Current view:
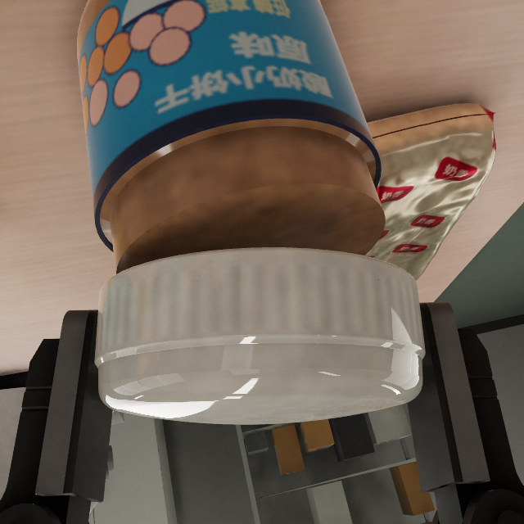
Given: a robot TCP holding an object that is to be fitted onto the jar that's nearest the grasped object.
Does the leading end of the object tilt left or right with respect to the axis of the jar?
Right

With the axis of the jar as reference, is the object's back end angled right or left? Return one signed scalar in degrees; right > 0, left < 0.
-12

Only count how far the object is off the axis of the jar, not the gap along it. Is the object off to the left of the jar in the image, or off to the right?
It's off to the left.

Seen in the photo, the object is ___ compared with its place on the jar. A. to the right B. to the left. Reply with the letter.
B

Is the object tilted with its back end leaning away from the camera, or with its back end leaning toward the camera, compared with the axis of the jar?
Away

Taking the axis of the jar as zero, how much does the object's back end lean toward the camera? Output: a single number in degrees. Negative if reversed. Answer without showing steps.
-5

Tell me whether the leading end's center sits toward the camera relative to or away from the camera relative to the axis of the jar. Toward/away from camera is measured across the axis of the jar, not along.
Away

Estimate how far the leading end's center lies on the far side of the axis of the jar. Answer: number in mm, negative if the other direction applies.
2.7

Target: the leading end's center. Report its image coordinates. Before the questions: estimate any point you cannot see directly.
(258, 298)

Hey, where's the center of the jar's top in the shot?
(254, 259)

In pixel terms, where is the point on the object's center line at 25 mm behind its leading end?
(261, 411)

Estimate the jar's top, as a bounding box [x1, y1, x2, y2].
[116, 183, 385, 310]

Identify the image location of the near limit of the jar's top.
(238, 190)

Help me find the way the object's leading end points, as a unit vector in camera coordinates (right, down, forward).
[-0.03, -0.95, 0.31]

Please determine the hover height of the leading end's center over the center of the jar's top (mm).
8.5 mm

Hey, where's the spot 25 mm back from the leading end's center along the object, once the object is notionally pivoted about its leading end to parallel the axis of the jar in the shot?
(284, 407)

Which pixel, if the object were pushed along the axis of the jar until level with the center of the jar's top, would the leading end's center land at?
(251, 265)
